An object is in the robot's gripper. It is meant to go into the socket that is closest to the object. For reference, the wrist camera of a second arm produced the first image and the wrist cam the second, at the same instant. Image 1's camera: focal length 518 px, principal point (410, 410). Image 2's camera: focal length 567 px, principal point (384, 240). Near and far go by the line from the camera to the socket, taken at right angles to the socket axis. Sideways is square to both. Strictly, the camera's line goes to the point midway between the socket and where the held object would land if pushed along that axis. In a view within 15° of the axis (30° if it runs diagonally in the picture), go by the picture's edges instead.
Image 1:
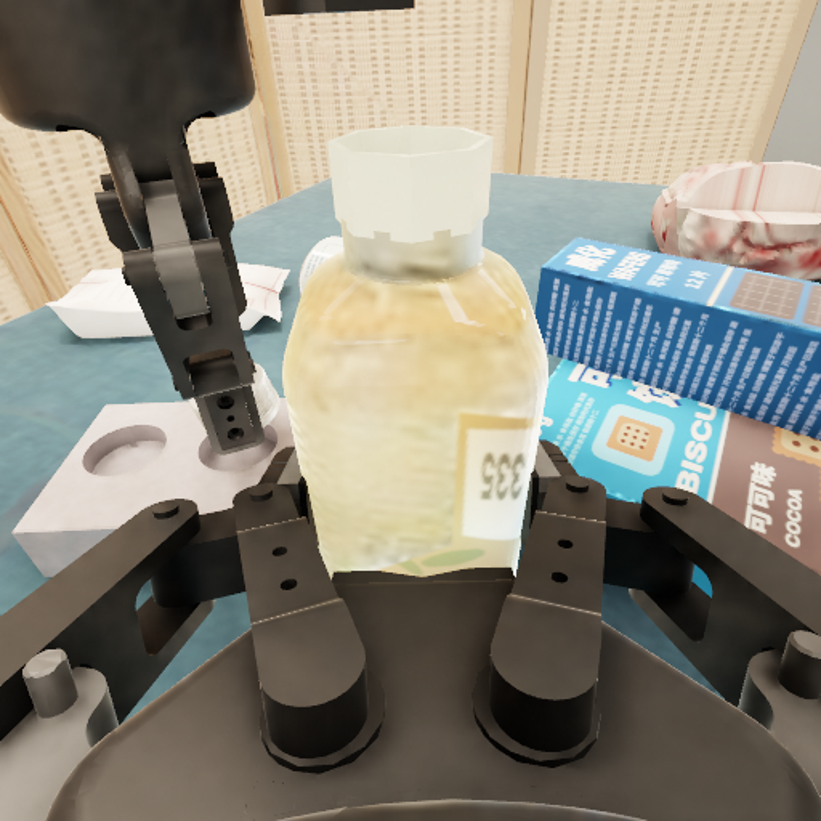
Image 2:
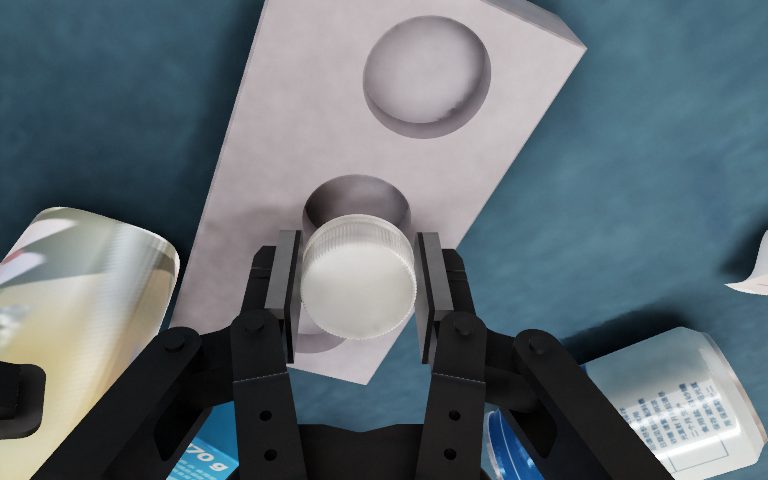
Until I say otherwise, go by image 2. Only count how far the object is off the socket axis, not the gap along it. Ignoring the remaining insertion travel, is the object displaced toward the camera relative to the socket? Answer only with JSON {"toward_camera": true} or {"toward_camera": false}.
{"toward_camera": false}
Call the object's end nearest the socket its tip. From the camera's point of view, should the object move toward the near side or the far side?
Toward the near side.
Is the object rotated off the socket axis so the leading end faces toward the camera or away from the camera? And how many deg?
away, 11 degrees
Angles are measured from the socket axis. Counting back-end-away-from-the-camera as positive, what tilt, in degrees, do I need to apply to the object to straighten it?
11 degrees
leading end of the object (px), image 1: (242, 413)
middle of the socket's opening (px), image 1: (238, 444)
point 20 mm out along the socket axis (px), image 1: (228, 411)
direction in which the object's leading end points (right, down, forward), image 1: [0.21, 0.73, 0.65]
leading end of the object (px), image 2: (358, 264)
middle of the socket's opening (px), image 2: (357, 220)
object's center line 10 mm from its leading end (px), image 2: (358, 280)
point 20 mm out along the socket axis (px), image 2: (357, 258)
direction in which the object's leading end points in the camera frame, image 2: [-0.05, -0.46, 0.89]
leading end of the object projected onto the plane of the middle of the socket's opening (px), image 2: (358, 233)
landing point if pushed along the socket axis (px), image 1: (250, 440)
